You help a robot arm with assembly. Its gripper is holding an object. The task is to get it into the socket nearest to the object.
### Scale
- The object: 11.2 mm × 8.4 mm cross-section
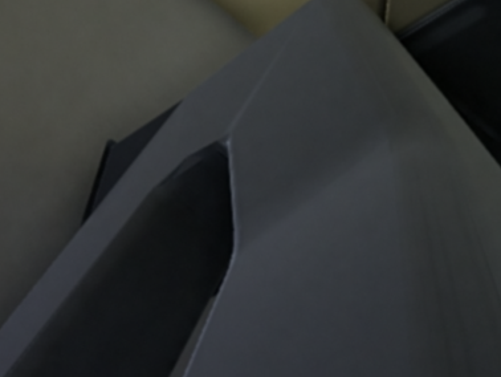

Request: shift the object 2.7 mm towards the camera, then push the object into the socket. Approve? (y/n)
No. That move goes the wrong way. Move the object 2.7 mm away from the camera. Then push it straight in.
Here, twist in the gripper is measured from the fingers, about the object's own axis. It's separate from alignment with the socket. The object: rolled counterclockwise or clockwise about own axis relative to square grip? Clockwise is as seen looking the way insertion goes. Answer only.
Counterclockwise
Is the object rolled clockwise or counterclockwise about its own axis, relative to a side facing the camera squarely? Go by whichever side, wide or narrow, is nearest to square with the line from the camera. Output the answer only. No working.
Counterclockwise
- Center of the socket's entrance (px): (153, 224)
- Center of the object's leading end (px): (152, 226)
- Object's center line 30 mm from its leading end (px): (457, 45)
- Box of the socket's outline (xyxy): [78, 136, 220, 315]
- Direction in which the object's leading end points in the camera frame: [-0.65, 0.48, 0.59]
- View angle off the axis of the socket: 47.3°
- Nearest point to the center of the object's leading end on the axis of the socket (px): (172, 213)
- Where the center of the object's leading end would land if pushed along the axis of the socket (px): (133, 237)
